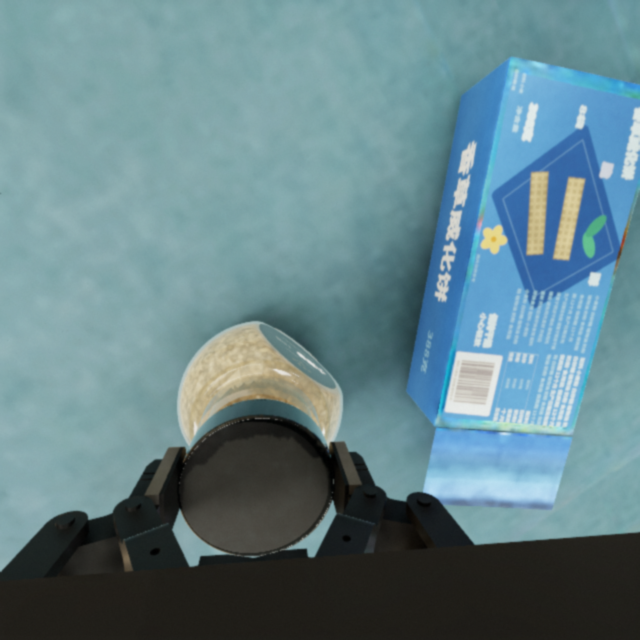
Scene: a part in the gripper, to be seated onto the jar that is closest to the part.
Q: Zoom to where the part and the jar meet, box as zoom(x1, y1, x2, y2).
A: zoom(150, 300, 410, 560)
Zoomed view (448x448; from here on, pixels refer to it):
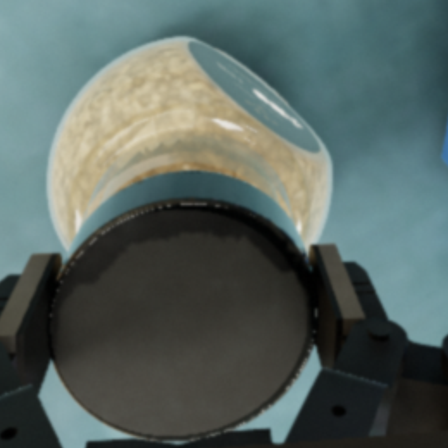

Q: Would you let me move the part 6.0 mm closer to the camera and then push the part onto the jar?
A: Yes. It's already straight, so go ahead.

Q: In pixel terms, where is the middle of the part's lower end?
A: (188, 284)

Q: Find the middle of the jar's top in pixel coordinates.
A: (188, 256)

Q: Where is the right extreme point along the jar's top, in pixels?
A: (298, 258)

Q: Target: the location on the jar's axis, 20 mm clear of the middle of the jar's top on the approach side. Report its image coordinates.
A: (185, 298)

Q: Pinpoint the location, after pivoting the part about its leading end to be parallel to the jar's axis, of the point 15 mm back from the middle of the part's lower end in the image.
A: (186, 318)

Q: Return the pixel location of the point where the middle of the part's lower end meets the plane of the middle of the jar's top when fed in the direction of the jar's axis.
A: (189, 275)
